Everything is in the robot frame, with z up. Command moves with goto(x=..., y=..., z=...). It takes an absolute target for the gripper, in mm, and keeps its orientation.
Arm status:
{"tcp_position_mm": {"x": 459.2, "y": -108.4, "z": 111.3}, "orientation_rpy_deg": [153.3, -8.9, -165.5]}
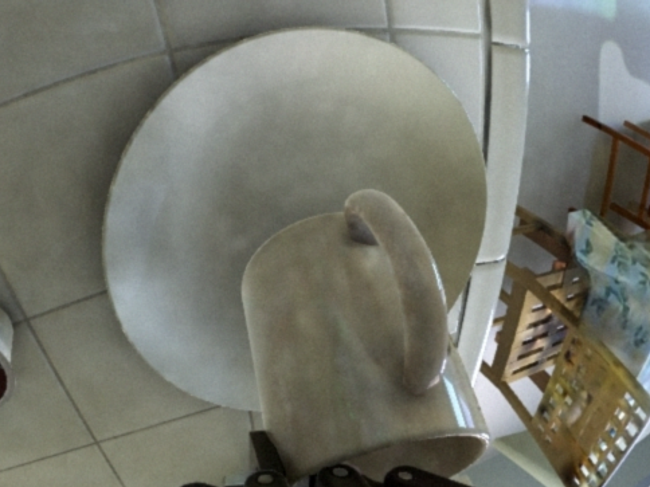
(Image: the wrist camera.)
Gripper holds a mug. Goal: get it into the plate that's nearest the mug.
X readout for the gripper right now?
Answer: 459.2
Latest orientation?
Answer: [153.3, -8.9, -165.5]
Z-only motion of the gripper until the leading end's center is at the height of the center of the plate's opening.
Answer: goto(x=459.2, y=-108.4, z=96.9)
